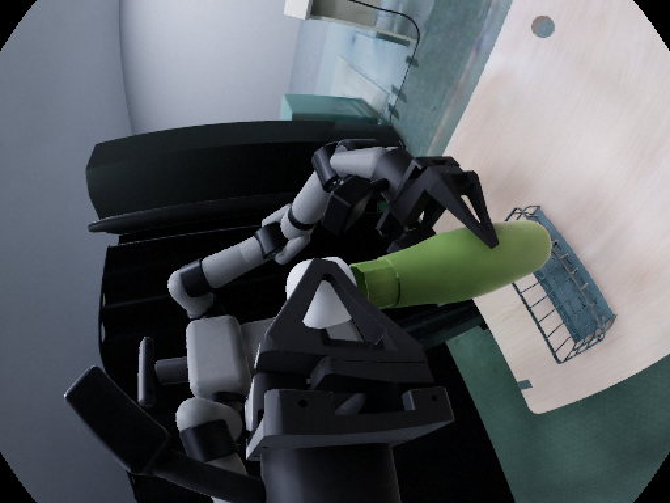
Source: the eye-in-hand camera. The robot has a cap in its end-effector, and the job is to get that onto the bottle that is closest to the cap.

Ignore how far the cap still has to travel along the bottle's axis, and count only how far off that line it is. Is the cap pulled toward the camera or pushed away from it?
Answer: pulled
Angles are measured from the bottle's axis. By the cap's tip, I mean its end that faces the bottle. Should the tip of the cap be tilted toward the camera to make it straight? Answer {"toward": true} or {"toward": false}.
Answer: {"toward": true}
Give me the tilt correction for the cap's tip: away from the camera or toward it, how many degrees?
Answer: Toward the camera, 14.0°
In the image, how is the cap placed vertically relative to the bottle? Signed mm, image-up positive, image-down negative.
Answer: +2.5 mm
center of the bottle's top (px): (356, 289)
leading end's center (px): (337, 289)
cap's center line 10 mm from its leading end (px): (324, 292)
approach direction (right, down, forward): [0.92, -0.14, 0.37]
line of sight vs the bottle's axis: 65.4 deg
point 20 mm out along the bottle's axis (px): (330, 294)
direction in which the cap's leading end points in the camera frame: [0.81, -0.09, 0.58]
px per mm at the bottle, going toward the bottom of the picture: 1.4
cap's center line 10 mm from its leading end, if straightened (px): (322, 292)
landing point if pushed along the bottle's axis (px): (363, 284)
